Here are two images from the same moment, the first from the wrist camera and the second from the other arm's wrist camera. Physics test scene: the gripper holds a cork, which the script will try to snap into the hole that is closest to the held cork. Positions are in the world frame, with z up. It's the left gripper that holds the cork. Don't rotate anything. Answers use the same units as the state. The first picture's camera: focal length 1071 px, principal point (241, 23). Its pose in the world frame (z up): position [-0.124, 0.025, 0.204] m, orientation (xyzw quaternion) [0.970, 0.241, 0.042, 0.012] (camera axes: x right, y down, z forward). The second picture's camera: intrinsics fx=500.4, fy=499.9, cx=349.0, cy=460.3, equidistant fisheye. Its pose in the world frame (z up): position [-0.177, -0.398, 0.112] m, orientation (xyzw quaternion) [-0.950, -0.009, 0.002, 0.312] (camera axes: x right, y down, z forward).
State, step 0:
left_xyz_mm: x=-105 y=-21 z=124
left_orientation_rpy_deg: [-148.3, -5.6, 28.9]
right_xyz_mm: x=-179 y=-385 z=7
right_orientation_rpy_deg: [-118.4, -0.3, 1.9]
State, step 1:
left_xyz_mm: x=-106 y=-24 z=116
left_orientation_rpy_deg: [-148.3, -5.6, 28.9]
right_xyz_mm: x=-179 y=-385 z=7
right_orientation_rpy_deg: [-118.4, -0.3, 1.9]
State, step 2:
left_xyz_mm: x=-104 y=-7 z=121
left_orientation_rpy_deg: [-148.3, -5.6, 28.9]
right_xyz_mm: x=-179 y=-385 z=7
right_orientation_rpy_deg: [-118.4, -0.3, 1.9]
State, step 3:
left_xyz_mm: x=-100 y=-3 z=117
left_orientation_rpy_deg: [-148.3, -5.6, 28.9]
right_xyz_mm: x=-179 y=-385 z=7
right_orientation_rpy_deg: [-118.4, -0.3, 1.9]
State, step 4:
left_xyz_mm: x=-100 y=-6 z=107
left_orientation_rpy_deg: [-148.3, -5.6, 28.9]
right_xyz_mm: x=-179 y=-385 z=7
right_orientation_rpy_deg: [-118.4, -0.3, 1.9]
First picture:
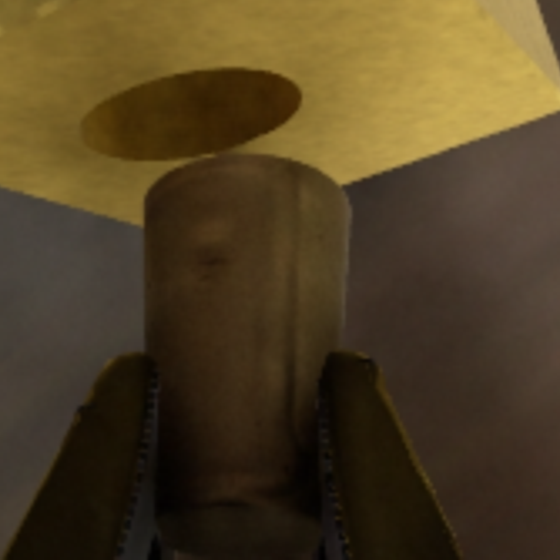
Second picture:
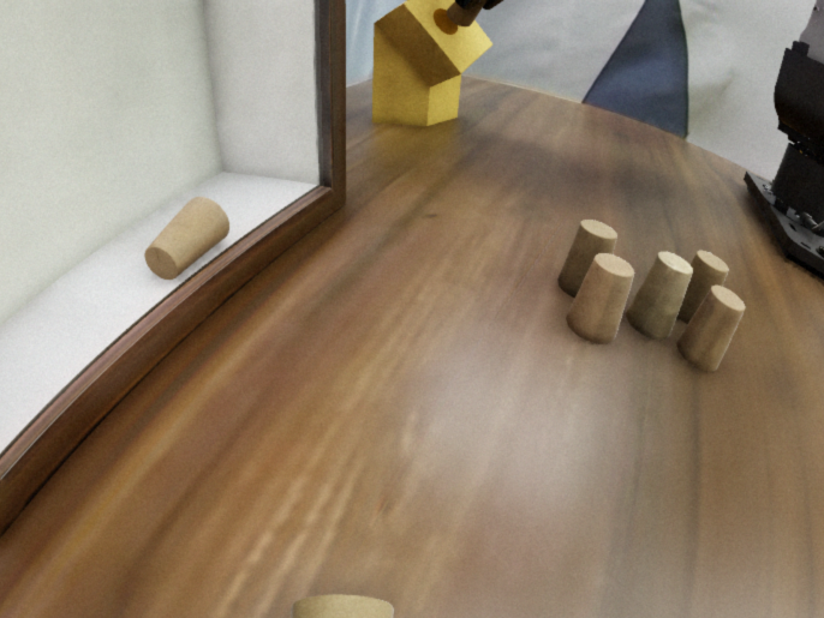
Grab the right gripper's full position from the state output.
x=-179 y=-385 z=7

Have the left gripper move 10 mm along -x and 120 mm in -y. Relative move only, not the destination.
x=-10 y=-120 z=0
